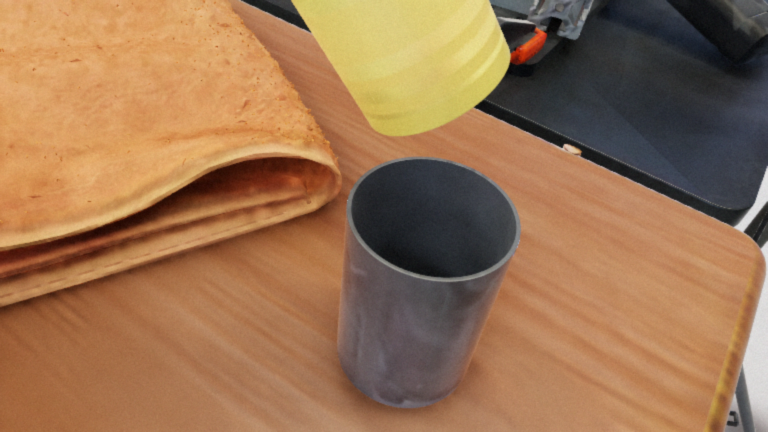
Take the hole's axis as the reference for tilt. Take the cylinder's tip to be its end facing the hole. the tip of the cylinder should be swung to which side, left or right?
left
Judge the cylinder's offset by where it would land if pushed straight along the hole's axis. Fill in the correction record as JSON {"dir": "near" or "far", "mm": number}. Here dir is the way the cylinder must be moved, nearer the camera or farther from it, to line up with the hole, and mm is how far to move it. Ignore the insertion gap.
{"dir": "far", "mm": 8.5}
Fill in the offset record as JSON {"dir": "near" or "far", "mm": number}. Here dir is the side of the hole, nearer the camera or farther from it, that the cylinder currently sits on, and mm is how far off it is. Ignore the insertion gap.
{"dir": "near", "mm": 8.5}
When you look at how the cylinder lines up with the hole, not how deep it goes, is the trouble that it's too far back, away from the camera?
No
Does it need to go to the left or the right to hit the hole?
right
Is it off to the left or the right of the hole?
left
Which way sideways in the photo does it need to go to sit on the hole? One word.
right
